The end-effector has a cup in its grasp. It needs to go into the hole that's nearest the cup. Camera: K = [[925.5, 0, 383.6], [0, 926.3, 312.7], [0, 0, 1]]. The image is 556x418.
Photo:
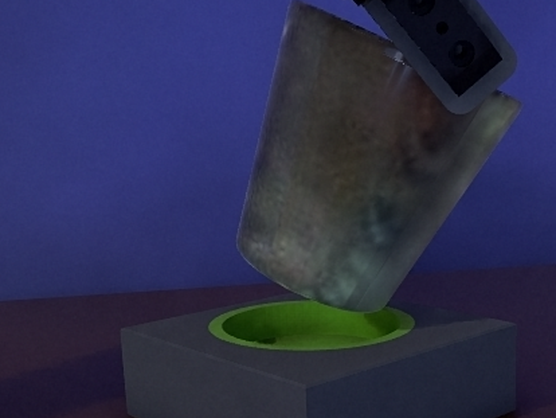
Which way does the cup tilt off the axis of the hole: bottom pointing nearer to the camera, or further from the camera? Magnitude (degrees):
further, 6°

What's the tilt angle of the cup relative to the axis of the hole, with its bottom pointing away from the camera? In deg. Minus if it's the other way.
6

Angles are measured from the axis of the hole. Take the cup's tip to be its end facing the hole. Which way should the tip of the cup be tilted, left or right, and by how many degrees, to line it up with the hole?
Right, 24 degrees

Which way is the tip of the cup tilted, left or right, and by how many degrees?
Left, 24 degrees

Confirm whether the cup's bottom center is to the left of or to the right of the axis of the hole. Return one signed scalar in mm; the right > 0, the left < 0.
-0.3

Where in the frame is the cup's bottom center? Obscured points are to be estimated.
(309,276)

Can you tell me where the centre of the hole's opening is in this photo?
(311,322)

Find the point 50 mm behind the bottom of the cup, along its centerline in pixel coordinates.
(371,129)

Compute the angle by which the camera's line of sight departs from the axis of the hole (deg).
76°

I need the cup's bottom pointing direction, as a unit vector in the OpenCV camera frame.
[-0.40, 0.88, 0.27]

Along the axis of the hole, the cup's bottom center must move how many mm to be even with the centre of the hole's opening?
15.4 mm

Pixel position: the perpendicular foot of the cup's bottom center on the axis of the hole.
(309,275)

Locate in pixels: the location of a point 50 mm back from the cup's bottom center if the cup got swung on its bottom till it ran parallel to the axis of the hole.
(303,114)

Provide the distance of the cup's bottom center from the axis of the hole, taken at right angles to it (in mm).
1.2 mm
